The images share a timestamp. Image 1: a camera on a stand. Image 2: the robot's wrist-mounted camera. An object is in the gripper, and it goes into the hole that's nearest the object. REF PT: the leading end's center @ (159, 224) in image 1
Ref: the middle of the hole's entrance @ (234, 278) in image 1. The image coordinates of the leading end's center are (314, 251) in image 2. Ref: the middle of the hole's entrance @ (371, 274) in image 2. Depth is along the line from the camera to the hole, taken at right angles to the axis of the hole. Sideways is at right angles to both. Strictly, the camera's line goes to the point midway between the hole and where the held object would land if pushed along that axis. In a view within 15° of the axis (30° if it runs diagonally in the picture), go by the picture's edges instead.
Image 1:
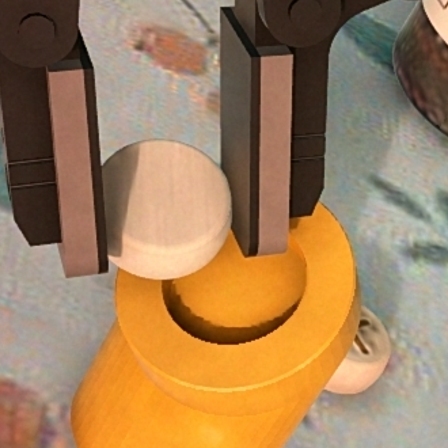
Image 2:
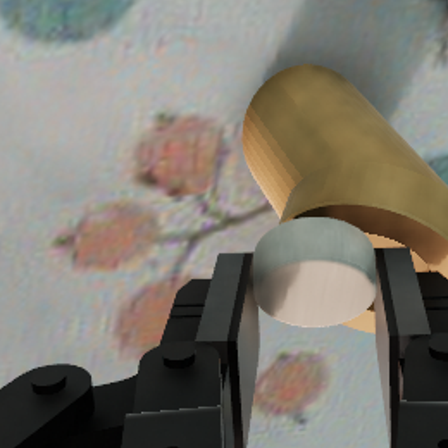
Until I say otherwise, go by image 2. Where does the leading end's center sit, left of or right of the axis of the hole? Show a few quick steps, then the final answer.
Leading end at (314, 251), hole at (371, 274)
Gap along the axis ≈ 5.6 mm
Pushed straight in, it lands at (321, 229)
Its miss has a component of 60.7 px left
Scale that way ≈ 5.0 px/mm
Offset = 60.7 / 5.0 = 12.1 mm
=> left
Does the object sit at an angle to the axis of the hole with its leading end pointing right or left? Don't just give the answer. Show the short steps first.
Leading end at (314, 251)
10 mm back along its center line: (315, 295)
If it were straight, that would be at (300, 292)
The difference has a component of 14.8 px right
At about 5.36 px/mm, that's 14.8 / 5.36 = 2.8 mm
Its tail end leans asin(2.8 / 10) = 16° that way, so its leading end points left
=> left
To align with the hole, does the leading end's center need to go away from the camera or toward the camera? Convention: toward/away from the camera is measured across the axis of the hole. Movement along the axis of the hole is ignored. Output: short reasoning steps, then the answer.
Image 2: leading end at (314, 251), hole at (371, 274)
Image 1: leading end at (159, 224), hole at (234, 278)
Let g be the gap along the axis, d the offset away from image 2's camera, and s the offset to the right in image 2
s ≈ -12.2 mm
In image 2 it looks -1.1 mm out along the axis: 0.81 g + 0.59 d + 0.02 s = -1.1
In image 1 it looks 13.3 mm out along the axis: 0.5 g - 0.83 d - 0.24 s = 13.3
Solving: g = 5.6 mm, d = -9.1 mm
=> away
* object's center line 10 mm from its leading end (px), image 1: (163, 192)
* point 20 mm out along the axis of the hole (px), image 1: (213, 220)
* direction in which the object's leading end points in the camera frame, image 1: [-0.21, 0.51, 0.84]
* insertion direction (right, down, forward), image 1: [0.07, 0.49, 0.87]
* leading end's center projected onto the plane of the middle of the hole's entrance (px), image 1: (165, 240)
